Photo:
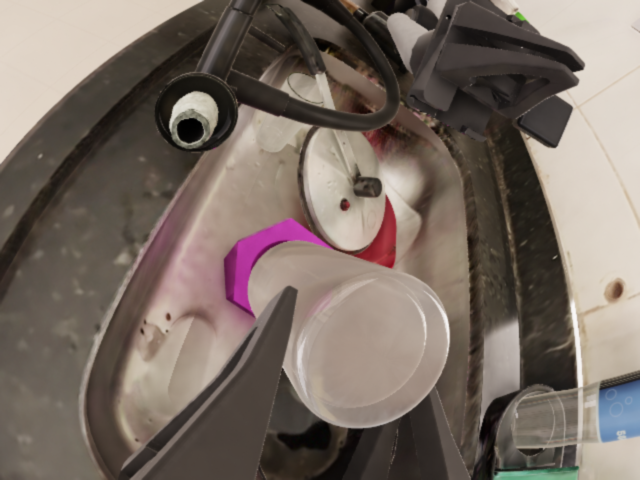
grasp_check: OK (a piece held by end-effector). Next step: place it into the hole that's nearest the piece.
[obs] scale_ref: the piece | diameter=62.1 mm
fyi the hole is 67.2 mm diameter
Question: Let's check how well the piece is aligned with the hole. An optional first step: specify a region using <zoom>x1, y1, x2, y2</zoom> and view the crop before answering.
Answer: <zoom>140, 180, 390, 430</zoom>
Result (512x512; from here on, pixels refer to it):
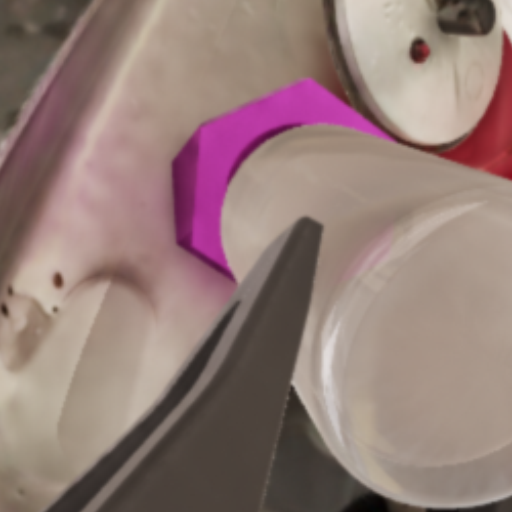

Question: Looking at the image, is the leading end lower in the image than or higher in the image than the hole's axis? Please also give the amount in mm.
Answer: higher, 8.5 mm

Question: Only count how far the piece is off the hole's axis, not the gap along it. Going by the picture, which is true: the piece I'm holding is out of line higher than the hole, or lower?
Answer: higher

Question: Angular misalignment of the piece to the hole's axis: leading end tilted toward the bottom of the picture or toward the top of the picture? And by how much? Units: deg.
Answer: 0°

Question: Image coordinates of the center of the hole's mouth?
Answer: x=298, y=196

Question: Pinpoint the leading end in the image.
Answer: x=321, y=224

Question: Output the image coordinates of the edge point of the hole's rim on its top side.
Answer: x=297, y=123

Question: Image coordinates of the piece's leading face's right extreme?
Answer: x=417, y=219

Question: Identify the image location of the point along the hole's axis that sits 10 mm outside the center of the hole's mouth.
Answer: x=301, y=200

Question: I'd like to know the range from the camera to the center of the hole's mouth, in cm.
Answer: 30.1 cm

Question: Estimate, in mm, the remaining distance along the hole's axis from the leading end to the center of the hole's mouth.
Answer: Can't tell exactly from nearly end-on: roughly 75 to 107 mm. A side view would help.

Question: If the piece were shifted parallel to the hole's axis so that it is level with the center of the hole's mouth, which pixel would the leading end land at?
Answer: x=282, y=178

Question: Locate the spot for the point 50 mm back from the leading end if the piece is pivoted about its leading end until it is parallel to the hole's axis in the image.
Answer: x=359, y=269

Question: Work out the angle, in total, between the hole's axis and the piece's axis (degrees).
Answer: 1°
